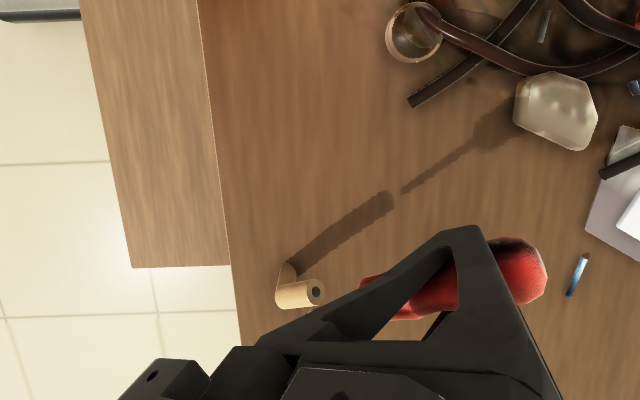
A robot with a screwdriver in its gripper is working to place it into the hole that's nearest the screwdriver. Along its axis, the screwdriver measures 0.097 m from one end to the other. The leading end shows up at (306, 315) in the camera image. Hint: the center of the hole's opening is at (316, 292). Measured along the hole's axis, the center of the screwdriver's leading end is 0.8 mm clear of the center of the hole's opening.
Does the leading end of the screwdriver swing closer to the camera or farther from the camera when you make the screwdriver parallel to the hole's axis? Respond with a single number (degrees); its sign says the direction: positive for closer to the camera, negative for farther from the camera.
-6.9
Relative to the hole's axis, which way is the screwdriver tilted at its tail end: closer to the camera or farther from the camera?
Farther
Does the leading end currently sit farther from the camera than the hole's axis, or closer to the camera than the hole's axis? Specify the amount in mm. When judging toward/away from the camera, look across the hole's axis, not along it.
Closer, 8.6 mm
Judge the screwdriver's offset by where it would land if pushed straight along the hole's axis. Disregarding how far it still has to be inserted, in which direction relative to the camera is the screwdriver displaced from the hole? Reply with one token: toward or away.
toward
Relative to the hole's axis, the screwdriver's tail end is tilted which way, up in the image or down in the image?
Up
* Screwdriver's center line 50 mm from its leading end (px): (404, 293)
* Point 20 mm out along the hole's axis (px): (347, 287)
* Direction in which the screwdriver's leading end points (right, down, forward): [-0.76, 0.34, 0.56]
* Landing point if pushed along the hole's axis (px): (304, 315)
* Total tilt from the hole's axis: 8.6 deg
